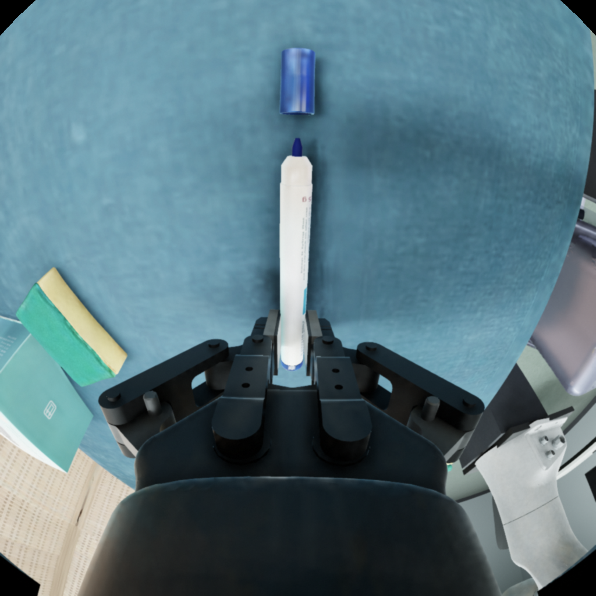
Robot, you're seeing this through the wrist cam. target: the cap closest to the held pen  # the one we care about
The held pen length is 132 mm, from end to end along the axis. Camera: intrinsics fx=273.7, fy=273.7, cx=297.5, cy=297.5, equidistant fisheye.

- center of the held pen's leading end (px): (297, 138)
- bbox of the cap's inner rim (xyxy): [281, 112, 312, 114]
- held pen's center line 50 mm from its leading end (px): (294, 245)
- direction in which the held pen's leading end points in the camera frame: [0.03, -0.83, -0.56]
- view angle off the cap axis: 86°
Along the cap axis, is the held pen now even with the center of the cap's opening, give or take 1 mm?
no
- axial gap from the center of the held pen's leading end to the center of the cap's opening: 11 mm
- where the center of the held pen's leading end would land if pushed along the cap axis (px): (298, 112)
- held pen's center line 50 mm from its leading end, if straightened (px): (295, 245)
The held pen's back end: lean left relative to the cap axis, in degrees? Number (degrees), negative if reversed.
+1
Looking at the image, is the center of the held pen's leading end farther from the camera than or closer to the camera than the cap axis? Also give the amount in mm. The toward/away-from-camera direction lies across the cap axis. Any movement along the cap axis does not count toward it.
Can't tell exactly from this view: somewhere between 26 mm closer and 0 mm. I'd look again from closer, or from another side.
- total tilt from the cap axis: 1°
